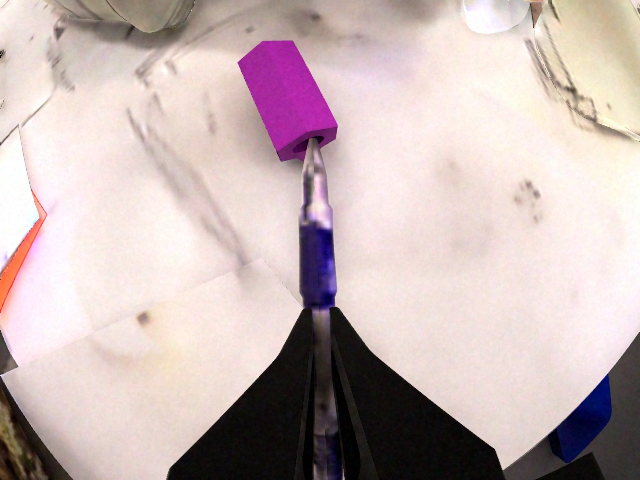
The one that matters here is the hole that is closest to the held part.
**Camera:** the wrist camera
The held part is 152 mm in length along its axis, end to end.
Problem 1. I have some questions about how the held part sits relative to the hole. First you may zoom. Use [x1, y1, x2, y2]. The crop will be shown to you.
[240, 60, 430, 250]
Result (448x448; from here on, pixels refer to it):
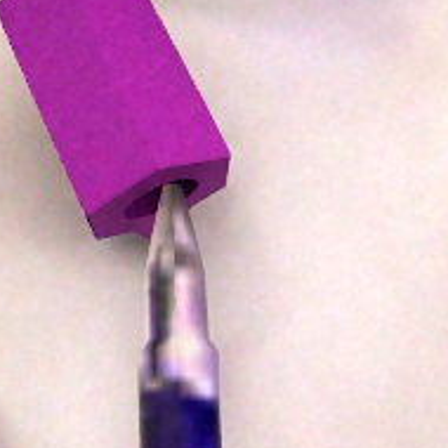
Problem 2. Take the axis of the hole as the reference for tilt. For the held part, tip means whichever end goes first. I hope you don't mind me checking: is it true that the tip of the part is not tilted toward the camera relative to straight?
Yes
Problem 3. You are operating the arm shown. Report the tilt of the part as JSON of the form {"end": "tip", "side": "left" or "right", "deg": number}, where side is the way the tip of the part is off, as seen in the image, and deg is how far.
{"end": "tip", "side": "right", "deg": 21}
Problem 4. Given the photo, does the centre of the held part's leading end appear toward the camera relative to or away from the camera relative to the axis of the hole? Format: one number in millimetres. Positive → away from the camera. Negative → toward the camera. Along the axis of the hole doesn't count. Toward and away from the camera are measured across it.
-6.2
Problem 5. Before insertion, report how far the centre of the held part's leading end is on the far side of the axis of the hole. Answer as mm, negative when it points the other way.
-6.2
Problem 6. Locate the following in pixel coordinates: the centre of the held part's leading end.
(172, 186)
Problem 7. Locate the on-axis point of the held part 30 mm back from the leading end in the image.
(179, 378)
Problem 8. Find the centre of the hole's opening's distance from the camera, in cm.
12.2 cm
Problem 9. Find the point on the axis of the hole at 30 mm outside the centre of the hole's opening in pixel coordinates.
(237, 366)
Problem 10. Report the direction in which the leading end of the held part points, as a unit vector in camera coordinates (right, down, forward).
[-0.04, -1.00, 0.03]
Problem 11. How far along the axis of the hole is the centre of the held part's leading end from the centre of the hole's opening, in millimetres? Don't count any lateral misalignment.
0.8 mm
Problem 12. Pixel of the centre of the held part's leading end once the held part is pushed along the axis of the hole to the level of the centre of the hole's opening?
(170, 182)
